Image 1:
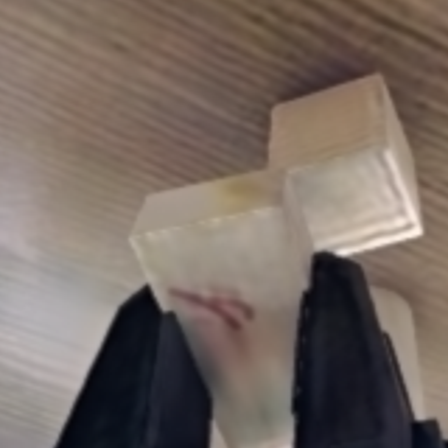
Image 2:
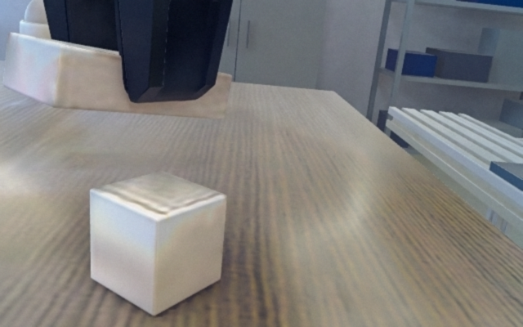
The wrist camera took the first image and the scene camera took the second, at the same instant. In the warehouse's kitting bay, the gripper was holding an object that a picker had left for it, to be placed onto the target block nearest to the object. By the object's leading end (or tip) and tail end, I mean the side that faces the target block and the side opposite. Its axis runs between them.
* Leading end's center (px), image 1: x=261, y=296
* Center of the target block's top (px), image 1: x=346, y=208
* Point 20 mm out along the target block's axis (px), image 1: x=348, y=273
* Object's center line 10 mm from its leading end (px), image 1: x=256, y=329
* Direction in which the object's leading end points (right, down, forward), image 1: [0.07, -0.47, 0.88]
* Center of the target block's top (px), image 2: x=160, y=191
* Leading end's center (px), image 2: x=124, y=105
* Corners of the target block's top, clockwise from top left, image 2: x=87, y=188, x=162, y=169, x=229, y=194, x=157, y=220
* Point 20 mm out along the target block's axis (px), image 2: x=163, y=124
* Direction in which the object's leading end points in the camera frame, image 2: [-0.20, 0.96, 0.19]
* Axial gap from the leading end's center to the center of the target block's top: 21.9 mm
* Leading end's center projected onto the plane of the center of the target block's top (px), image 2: x=122, y=173
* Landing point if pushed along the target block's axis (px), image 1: x=267, y=224
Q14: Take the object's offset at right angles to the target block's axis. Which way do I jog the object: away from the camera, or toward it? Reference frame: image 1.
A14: toward
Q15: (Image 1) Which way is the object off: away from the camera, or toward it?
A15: away
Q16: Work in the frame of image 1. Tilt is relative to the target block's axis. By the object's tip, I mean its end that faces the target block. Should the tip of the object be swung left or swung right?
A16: It should be swung left.
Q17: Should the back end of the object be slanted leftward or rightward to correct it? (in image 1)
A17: It should be slanted rightward.
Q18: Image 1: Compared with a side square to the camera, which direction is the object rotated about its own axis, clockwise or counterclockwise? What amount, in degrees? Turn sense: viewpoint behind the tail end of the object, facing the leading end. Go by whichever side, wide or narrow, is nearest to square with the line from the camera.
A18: Counterclockwise, 25°
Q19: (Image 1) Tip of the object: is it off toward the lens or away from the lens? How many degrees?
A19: Away from the lens, 8°
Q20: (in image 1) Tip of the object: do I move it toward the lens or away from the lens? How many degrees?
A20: Toward the lens, 8°
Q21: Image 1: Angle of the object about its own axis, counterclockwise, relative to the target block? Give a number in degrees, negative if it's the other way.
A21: -5
